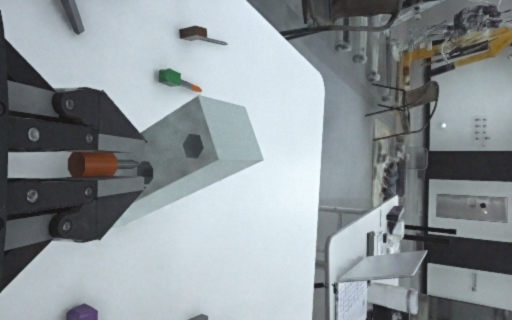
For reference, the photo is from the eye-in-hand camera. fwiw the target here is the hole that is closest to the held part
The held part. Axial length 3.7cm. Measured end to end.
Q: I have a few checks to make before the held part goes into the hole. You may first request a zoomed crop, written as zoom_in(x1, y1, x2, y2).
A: zoom_in(70, 80, 240, 250)
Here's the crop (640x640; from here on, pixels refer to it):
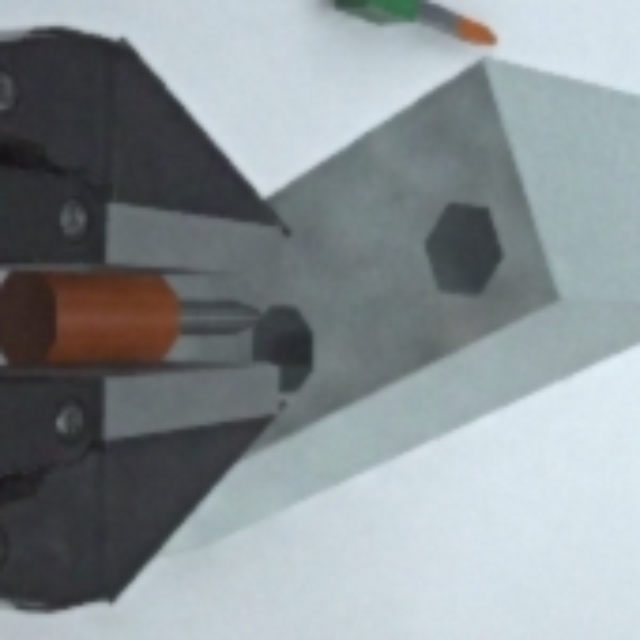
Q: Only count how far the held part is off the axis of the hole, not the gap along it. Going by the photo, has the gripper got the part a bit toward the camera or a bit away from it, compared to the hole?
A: A bit toward the camera, 4 mm.
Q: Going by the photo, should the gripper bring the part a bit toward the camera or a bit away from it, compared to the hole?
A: A bit away from the camera, 4 mm.
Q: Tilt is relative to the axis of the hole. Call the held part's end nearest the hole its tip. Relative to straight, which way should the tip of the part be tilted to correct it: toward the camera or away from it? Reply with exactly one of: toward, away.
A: toward
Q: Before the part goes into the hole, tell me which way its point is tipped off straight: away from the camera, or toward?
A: Away
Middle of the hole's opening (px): [282, 350]
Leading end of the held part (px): [259, 317]
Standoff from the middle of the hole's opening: 8 mm
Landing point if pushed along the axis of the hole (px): [301, 316]
